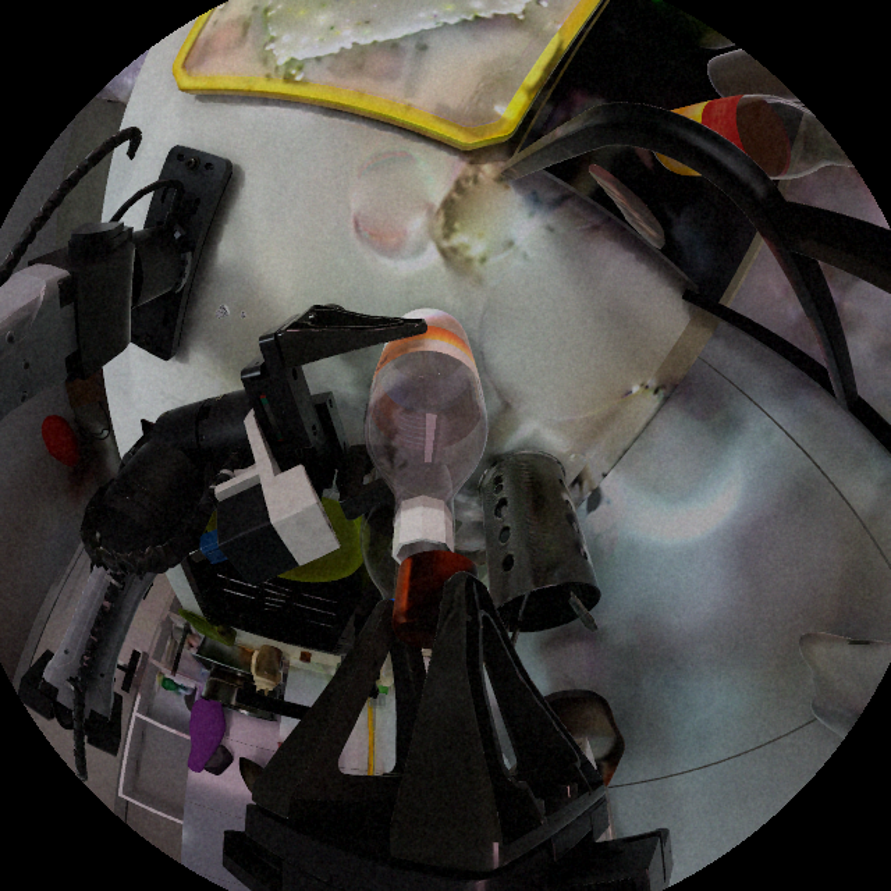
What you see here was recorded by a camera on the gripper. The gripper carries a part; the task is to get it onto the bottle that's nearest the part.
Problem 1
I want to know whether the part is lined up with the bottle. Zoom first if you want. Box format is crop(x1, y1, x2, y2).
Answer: crop(360, 500, 510, 650)
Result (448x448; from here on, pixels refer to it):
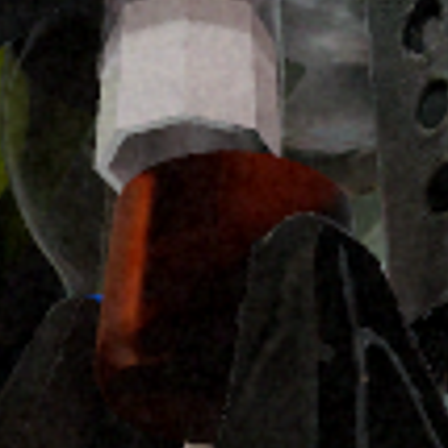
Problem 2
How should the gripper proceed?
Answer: Swing the part's back end 3 degrees right and 4 degrees away from the camera, pivoting on its leading end. Move the part 5 mm left. Then guide it straight on.
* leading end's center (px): (233, 223)
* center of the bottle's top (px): (188, 168)
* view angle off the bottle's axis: 56 degrees
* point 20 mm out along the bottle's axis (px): (187, 314)
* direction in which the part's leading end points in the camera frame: [0.01, -0.56, 0.83]
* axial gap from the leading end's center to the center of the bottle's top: 8 mm
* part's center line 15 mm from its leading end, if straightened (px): (236, 338)
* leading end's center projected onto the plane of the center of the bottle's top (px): (232, 164)
